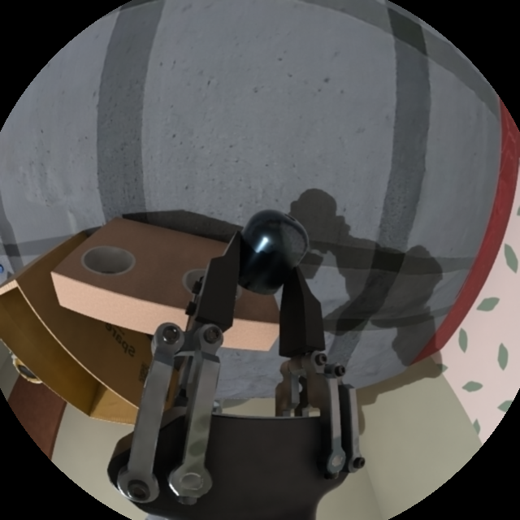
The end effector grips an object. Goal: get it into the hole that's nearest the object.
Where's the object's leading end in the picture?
[252, 275]
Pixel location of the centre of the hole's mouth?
[212, 284]
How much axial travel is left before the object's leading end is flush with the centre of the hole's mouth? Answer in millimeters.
22 mm
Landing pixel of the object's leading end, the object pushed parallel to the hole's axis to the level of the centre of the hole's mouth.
[241, 301]
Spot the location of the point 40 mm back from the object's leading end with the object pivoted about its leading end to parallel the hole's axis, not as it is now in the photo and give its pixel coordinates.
[276, 213]
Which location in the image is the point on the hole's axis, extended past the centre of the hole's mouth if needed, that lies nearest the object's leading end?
[220, 257]
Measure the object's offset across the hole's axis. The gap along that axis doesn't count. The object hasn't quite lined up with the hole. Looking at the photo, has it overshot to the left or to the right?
It has overshot to the right.
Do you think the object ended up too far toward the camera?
Yes
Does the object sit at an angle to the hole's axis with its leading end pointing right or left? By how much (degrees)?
Left, 10°
